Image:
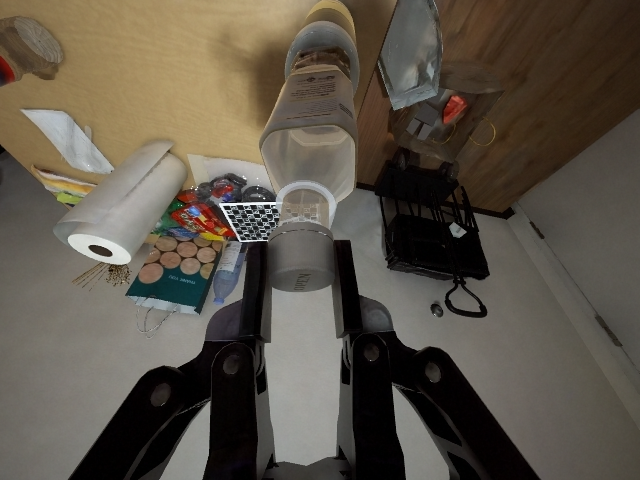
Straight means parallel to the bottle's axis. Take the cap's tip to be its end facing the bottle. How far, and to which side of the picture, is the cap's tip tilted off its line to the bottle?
7° to the left
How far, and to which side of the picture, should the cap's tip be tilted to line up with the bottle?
7° to the right
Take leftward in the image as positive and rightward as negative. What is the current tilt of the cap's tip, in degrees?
7°
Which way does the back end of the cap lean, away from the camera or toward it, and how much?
Away from the camera, 5 degrees.
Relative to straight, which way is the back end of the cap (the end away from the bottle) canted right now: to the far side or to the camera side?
Far side
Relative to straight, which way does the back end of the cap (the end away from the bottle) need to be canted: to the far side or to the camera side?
Camera side
